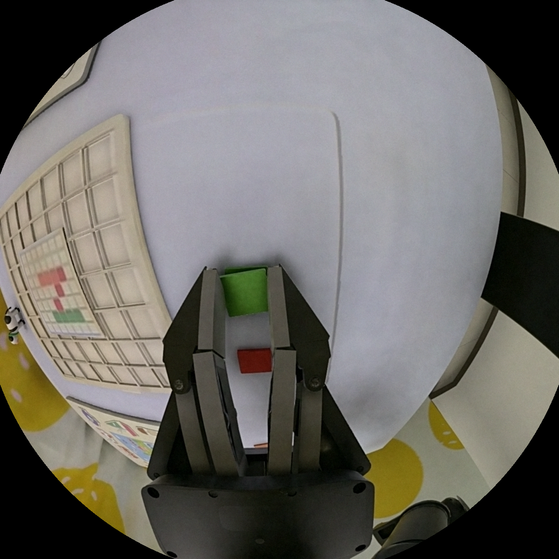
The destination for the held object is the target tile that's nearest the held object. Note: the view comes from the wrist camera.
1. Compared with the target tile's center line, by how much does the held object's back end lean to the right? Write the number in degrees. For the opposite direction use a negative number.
-1
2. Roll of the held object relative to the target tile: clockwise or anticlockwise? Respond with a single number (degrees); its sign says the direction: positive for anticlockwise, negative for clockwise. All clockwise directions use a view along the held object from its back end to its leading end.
+8
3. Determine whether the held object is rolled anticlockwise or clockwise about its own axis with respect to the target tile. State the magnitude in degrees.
Anticlockwise, 8°
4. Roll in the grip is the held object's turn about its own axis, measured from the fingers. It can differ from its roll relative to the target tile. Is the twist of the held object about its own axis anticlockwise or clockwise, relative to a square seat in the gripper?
Anticlockwise
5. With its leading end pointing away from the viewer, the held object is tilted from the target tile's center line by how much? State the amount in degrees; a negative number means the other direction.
-2
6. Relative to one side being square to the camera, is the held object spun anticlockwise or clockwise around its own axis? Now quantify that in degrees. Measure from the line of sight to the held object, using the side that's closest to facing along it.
Anticlockwise, 16°
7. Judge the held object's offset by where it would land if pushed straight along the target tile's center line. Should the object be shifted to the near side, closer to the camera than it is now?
No
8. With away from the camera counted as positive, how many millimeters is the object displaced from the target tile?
-2.0 mm
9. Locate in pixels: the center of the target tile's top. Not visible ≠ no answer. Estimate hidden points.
(247, 287)
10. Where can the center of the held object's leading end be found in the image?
(246, 292)
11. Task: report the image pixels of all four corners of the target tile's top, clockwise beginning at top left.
(224, 268), (268, 266), (269, 304), (228, 306)
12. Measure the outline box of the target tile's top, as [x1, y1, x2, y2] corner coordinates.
[224, 266, 269, 306]
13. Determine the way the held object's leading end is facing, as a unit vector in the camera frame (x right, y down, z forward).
[-0.11, -0.43, 0.90]
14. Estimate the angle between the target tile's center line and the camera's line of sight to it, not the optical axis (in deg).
26°
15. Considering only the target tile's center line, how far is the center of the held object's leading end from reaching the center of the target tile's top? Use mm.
11.0 mm
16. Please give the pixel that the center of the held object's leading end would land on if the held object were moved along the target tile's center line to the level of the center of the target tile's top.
(246, 284)
